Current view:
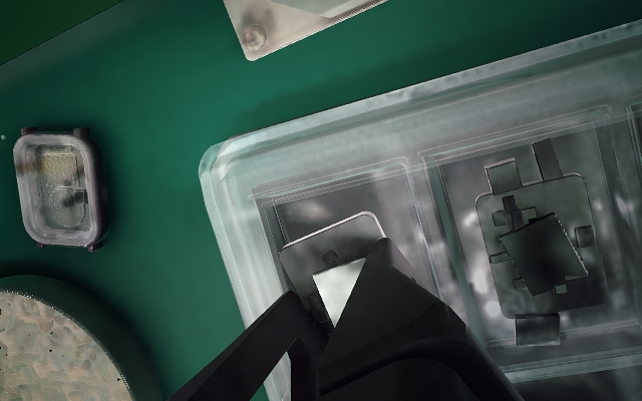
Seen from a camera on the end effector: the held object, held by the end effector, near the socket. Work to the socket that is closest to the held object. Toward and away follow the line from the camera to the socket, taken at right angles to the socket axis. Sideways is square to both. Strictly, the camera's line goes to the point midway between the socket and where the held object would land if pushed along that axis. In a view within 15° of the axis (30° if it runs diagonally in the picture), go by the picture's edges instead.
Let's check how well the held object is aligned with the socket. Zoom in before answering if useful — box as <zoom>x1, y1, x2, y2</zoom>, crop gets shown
<zoom>150, 11, 540, 401</zoom>
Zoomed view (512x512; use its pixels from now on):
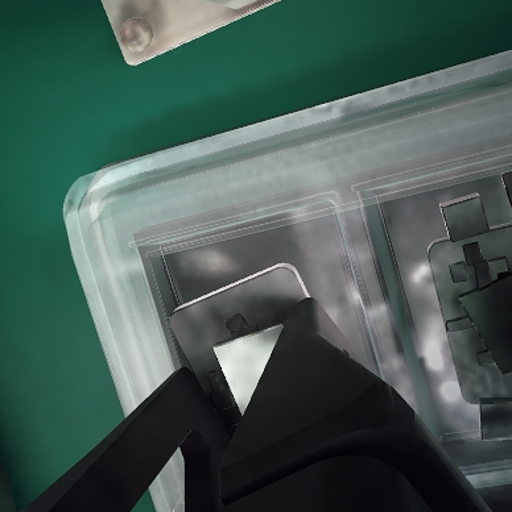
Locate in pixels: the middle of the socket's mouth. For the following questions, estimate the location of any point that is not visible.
[271, 360]
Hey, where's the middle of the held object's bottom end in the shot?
[267, 365]
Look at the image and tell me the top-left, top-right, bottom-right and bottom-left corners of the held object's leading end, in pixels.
[168, 310], [291, 257], [370, 420], [246, 463]
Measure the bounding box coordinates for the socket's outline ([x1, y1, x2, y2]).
[137, 197, 407, 501]
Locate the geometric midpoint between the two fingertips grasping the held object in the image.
[259, 355]
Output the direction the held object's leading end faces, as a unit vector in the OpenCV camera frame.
[0.21, -0.24, 0.95]
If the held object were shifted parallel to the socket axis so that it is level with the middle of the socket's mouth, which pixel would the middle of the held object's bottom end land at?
[274, 350]
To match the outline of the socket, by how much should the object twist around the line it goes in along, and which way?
Clockwise, 10°.
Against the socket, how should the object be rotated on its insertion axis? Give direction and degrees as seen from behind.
Clockwise 10°
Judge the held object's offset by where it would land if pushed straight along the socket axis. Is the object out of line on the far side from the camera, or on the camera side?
On the camera side, 2.5 mm.
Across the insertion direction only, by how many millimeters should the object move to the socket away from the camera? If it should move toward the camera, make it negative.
+2.5 mm
